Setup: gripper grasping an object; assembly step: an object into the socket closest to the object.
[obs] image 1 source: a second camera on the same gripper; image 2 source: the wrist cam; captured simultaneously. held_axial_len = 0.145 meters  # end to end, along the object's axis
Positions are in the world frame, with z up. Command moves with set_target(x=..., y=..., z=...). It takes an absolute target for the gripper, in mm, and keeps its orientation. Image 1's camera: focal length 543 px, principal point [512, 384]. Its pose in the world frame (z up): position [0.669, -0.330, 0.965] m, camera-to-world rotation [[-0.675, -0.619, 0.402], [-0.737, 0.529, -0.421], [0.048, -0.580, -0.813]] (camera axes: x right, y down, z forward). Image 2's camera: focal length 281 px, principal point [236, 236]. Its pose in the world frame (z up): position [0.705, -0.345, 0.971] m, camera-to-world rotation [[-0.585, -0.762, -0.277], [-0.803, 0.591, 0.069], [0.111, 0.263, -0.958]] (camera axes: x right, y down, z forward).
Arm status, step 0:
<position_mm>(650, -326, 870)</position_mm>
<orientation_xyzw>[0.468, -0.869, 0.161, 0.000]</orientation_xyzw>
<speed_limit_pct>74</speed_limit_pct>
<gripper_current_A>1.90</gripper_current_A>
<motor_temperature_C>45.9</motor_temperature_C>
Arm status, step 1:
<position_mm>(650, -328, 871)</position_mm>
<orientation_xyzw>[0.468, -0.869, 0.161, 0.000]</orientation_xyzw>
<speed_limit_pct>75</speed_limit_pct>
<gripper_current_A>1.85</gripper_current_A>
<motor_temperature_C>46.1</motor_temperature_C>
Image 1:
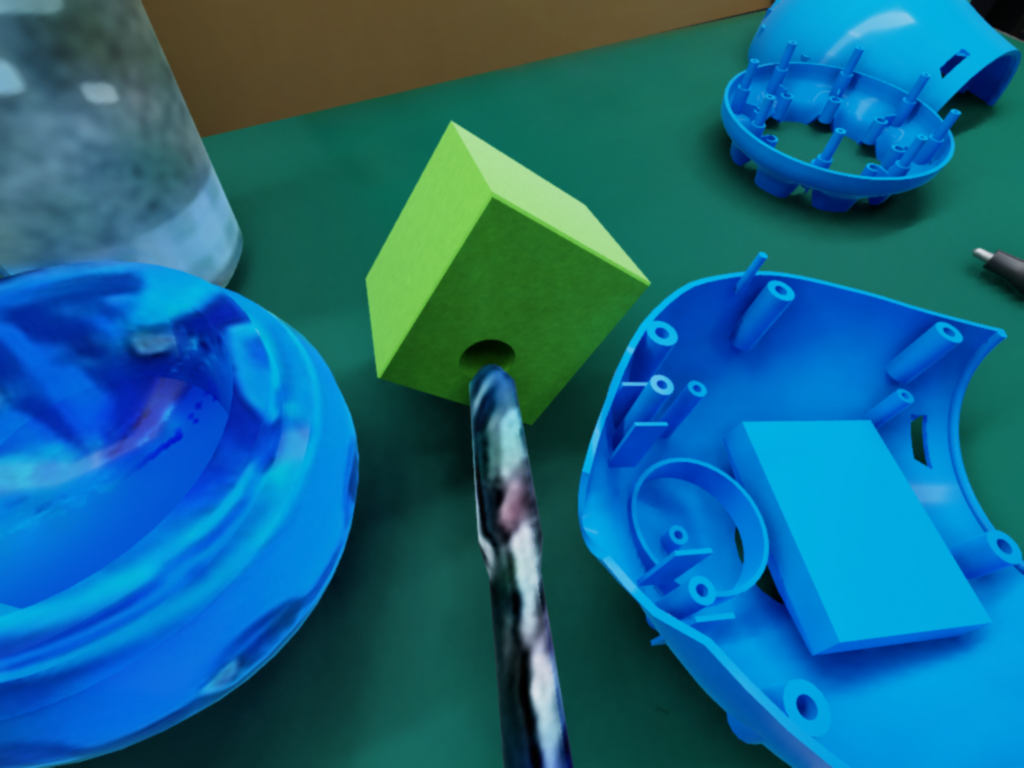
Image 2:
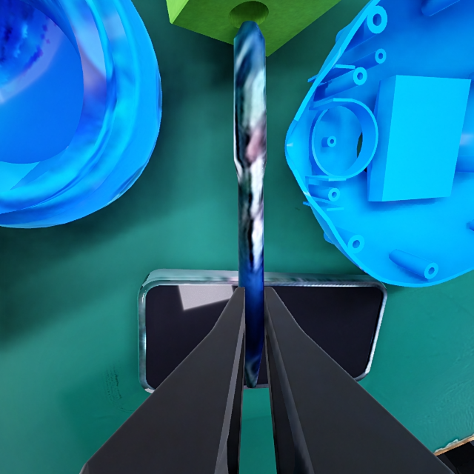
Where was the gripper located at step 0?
(650, -326, 870)
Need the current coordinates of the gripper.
(650, -328, 871)
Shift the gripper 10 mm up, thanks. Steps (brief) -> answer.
Now at (650, -328, 871)
Move by (0, 0, 10)
x: 650 + 0 = 650
y: -328 + 0 = -328
z: 871 + 10 = 881
Answer: set_target(x=650, y=-328, z=881)
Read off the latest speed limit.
75%
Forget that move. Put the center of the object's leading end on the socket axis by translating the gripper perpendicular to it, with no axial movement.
set_target(x=651, y=-328, z=873)
